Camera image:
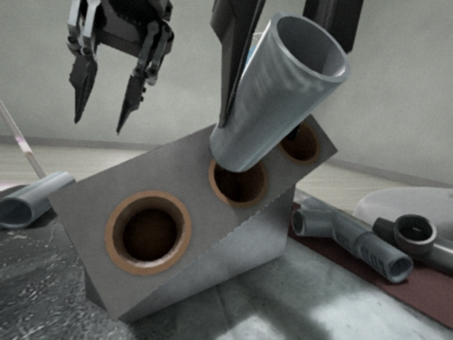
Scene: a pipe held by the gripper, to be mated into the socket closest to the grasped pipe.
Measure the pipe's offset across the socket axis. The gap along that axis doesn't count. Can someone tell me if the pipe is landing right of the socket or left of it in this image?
It's landing left of it.
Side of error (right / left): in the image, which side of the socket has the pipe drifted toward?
Left
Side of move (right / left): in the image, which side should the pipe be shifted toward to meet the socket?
Right
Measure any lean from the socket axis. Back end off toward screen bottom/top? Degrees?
Toward screen top, 5°
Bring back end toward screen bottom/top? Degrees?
Toward screen bottom, 5°
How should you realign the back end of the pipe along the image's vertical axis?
Tilt it down
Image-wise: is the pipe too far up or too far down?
Too far up
